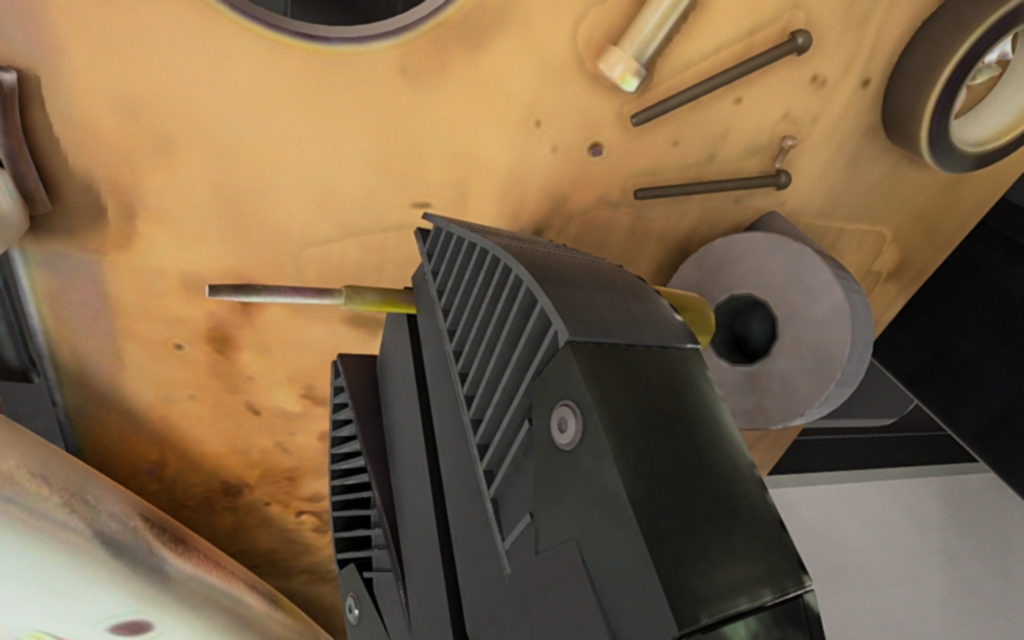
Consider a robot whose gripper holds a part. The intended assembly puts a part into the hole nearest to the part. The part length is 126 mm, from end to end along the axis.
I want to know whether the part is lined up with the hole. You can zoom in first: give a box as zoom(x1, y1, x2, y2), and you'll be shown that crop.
zoom(600, 250, 780, 430)
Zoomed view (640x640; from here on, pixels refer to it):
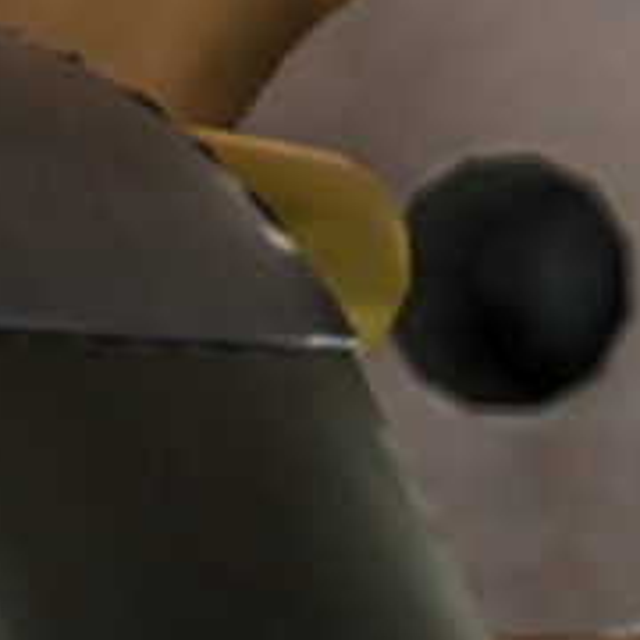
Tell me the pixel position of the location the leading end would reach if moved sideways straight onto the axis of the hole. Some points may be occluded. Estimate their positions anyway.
(373, 269)
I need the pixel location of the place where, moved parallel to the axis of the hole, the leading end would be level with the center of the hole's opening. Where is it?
(453, 279)
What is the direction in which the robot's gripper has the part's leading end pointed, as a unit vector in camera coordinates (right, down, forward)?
[0.79, 0.05, 0.61]
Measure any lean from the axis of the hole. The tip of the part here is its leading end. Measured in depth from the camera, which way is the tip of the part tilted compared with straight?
Toward the camera
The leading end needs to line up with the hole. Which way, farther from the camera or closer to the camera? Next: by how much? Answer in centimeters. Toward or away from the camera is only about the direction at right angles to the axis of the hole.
0.4 cm closer
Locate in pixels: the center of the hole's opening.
(501, 284)
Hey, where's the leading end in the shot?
(322, 263)
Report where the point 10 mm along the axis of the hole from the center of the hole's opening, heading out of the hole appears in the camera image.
(448, 278)
